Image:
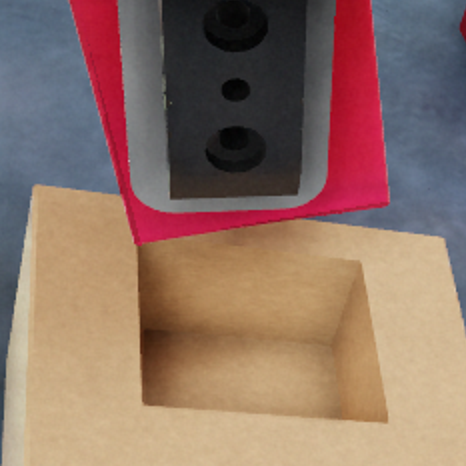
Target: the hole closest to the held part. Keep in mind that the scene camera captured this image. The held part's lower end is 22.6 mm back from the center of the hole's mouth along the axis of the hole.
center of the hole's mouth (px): (260, 327)
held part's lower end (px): (248, 148)
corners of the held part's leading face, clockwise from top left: (115, 92), (348, 60), (391, 207), (134, 248)
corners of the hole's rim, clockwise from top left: (136, 233), (361, 261), (389, 423), (141, 405)
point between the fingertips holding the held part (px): (213, 50)
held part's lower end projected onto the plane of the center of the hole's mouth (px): (216, 271)
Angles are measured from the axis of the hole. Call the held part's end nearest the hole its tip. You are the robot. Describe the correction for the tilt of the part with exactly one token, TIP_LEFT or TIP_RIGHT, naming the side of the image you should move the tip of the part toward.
TIP_LEFT
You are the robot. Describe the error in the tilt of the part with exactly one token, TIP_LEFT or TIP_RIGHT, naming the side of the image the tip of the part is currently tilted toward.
TIP_RIGHT
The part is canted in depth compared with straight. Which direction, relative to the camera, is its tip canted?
Away from the camera
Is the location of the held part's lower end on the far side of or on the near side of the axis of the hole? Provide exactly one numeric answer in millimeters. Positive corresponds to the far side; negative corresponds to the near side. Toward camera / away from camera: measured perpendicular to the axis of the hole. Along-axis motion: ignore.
+8.7
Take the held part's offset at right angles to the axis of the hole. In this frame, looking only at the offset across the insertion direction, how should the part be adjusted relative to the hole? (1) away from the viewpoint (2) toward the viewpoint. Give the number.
2
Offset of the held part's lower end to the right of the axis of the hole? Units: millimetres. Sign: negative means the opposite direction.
-7.9
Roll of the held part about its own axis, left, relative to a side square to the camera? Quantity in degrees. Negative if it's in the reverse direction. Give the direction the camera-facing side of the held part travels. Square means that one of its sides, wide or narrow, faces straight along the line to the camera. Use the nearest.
-1
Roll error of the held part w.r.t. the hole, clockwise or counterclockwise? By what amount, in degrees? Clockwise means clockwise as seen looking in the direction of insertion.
counterclockwise, 3°
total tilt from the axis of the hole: 19°
